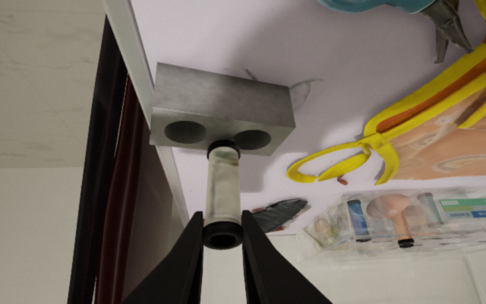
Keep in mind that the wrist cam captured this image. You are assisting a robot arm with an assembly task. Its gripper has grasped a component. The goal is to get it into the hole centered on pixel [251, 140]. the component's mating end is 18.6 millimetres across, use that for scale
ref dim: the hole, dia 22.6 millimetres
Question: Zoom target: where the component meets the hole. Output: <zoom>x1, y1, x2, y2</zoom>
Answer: <zoom>100, 60, 310, 270</zoom>
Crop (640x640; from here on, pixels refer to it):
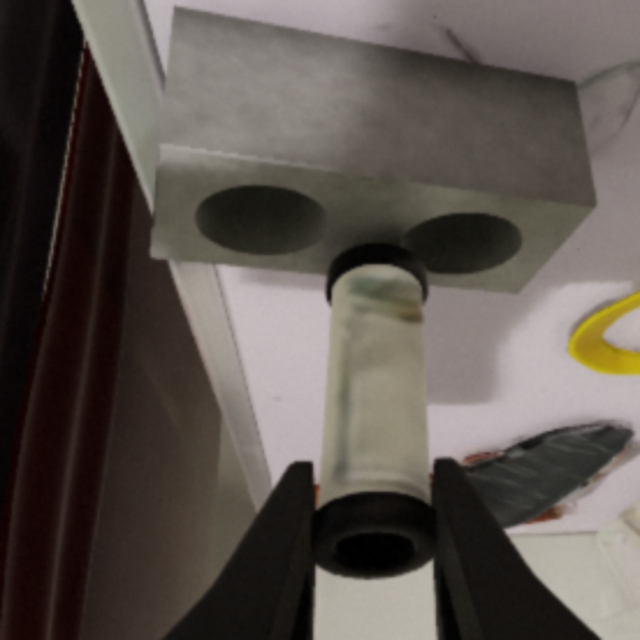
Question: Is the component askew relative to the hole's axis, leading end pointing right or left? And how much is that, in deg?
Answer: Left, 1 degree
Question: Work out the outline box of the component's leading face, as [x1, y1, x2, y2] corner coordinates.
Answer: [326, 240, 426, 309]
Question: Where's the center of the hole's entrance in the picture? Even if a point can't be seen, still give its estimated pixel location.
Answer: [461, 245]
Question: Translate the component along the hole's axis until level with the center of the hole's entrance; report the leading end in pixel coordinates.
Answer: [376, 258]
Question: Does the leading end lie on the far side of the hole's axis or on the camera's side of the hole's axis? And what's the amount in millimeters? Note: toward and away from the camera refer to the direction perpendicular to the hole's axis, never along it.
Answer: Far side, 3 mm
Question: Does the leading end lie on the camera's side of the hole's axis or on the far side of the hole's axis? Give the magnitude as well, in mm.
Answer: Far side, 3 mm
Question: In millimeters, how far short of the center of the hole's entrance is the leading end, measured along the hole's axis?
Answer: 4 mm
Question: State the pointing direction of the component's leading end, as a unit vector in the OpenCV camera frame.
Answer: [-0.07, -0.73, 0.68]
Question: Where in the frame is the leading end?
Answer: [377, 276]
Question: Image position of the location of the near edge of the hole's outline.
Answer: [462, 212]
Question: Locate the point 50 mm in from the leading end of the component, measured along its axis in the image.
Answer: [383, 528]
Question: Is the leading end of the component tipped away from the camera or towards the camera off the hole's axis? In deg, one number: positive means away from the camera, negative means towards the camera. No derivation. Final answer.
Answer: 15
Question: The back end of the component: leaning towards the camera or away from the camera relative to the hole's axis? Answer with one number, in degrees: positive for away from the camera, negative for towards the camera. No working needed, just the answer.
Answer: -15
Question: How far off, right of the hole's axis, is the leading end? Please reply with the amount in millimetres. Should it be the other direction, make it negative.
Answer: -16
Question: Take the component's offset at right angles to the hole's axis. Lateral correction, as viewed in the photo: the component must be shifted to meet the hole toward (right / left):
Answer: Right
